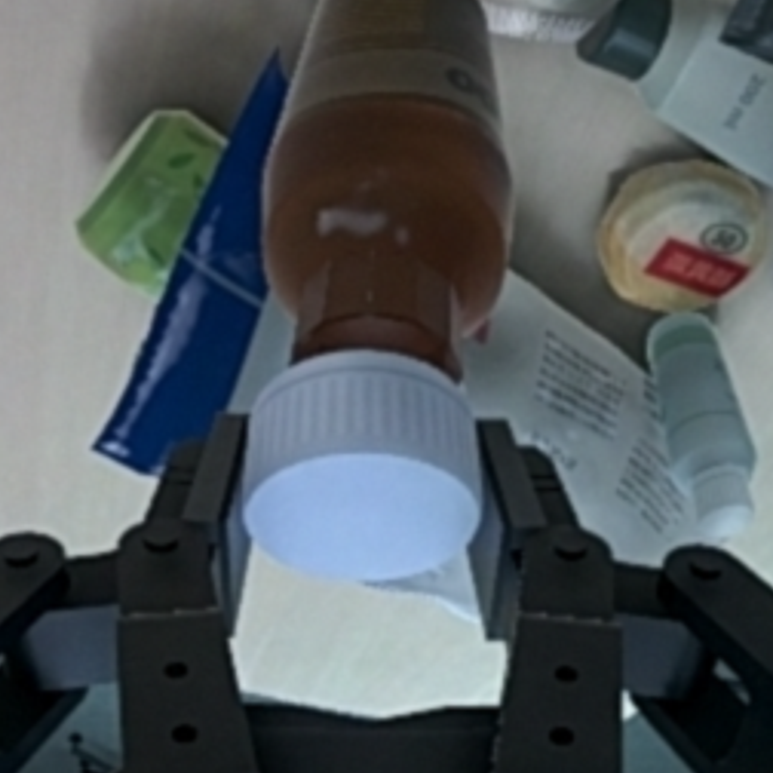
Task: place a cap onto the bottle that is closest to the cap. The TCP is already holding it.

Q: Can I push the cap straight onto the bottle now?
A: Not yet. Tilt the cap's rear end 4.3° left, pivoting on its leading end. Move the cap 1.5 mm right and 3.1 mm away from the camera. Then push it straight on.
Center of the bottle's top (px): [374, 375]
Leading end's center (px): [361, 424]
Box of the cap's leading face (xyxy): [251, 346, 473, 489]
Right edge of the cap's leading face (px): [471, 427]
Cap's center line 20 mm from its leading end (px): [362, 520]
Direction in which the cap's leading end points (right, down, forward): [0.00, -0.62, 0.78]
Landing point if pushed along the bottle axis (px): [367, 363]
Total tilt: 4.3°
